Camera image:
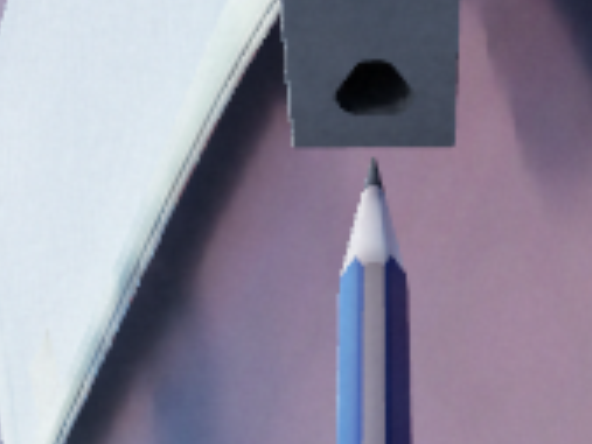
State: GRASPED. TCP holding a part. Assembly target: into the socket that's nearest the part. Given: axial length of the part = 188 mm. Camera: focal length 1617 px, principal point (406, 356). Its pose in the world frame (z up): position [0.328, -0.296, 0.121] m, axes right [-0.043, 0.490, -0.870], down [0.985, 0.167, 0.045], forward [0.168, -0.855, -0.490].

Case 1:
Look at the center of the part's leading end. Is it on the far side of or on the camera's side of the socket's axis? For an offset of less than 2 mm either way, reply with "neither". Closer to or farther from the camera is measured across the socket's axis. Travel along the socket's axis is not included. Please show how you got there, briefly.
Leading end at (373, 159), socket at (374, 91)
Gap along the axis ≈ 6.1 mm
Pushed straight in, it lands at (373, 119)
Its miss has a component of 28.4 px away from the camera
Scale that way ≈ 6.1 px/mm
Offset = 28.4 / 6.1 = 4.7 mm
Answer: far side
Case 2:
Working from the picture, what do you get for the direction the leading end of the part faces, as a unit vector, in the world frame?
[-0.61, -0.71, -0.35]
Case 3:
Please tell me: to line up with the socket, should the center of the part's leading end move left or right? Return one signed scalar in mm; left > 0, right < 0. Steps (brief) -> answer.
Leading end at (373, 159), socket at (374, 91)
Gap along the axis ≈ 6.1 mm
Pushed straight in, it lands at (373, 119)
Its miss has a component of 1.0 px left
Scale that way ≈ 8.81 px/mm
Offset = 1.0 / 8.81 = 0.1 mm
Answer: -0.1
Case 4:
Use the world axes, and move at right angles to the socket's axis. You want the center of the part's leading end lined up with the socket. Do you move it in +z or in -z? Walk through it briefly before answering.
Move right ≈ 0.1 mm, along [-0.04, 0.47, -0.88]
Move away from the camera ≈ -4.7 mm, along [0.70, -0.62, -0.36]
z: 0.1 × -0.88 + -4.7 × -0.36 = 1.6 mm
Answer: +z
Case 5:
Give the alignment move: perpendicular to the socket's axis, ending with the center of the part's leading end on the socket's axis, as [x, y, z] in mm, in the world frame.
[-3.2, 2.9, 1.6]
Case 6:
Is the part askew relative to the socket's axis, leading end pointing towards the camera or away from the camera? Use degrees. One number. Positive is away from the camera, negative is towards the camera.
8
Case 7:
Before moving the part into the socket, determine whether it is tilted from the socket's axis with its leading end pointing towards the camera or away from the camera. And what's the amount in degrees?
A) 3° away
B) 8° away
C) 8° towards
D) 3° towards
B
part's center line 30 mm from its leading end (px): (373, 354)
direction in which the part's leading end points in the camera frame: [-0.02, -0.73, 0.68]
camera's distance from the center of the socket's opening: 18.4 cm
